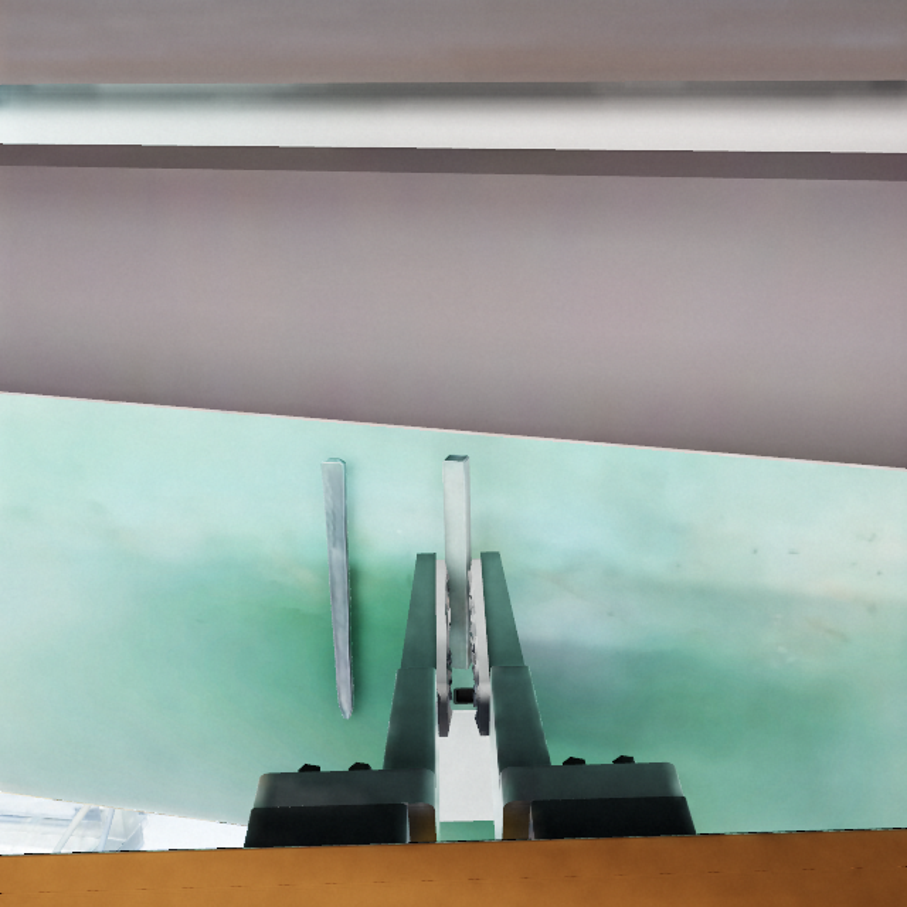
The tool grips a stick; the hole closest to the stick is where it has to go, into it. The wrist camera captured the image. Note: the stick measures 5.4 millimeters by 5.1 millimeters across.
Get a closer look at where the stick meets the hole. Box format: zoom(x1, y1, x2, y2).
zoom(370, 570, 560, 760)
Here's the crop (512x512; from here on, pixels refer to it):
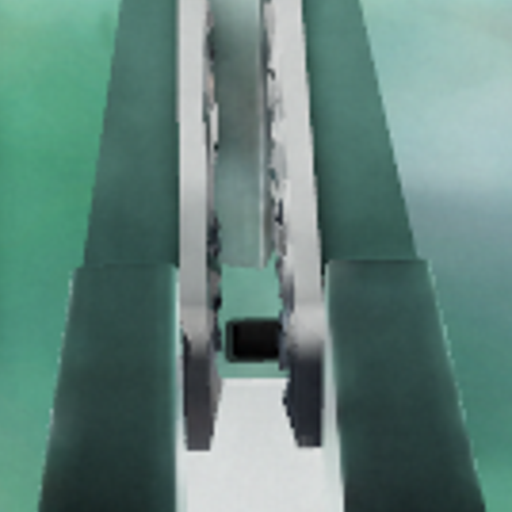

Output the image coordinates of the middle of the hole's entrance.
(264, 339)

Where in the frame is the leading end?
(244, 252)

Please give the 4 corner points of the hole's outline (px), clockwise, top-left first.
(232, 322), (295, 321), (297, 357), (232, 358)

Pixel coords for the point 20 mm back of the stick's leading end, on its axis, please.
(240, 49)

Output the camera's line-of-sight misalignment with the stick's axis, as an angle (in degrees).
59°

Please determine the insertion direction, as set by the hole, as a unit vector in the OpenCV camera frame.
[0.03, 0.97, 0.25]

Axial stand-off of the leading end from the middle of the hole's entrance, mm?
9 mm

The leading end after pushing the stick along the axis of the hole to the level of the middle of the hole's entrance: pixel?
(247, 342)

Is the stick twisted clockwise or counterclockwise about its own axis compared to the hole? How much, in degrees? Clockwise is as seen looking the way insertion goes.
Hard to tell from this view: somewhere between 38° clockwise and 9° clockwise. A closer look or another angle would help.

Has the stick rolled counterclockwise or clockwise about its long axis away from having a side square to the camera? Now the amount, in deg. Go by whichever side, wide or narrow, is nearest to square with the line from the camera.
Unclear from this view: somewhere between 31° clockwise and 2° clockwise. I'd look again from closer, or from another side.

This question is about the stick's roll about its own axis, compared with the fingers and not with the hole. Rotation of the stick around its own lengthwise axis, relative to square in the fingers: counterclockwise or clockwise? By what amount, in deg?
Unclear from this view: somewhere between 35° clockwise and 7° clockwise. A closer look or another angle would help.

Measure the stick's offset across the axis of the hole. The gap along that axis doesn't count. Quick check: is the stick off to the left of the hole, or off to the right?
It's off to the left.

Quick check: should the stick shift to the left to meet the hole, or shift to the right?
It should shift to the right.
